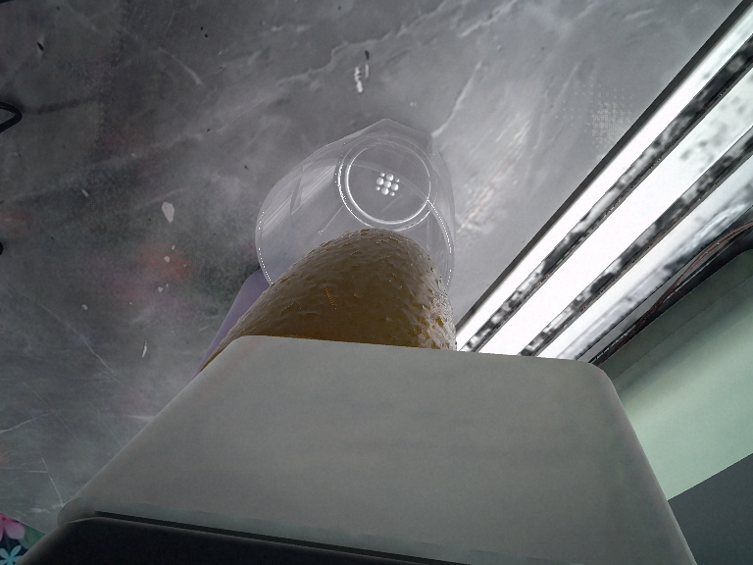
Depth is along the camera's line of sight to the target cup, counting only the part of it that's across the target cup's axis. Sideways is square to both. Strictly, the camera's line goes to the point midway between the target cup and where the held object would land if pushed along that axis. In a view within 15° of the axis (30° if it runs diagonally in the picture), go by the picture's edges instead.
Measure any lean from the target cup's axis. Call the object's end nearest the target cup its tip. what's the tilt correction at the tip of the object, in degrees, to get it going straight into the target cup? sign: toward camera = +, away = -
-2°
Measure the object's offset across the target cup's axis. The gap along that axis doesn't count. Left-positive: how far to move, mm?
14.1 mm
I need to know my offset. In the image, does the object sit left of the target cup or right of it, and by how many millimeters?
Right of it, 14.1 mm
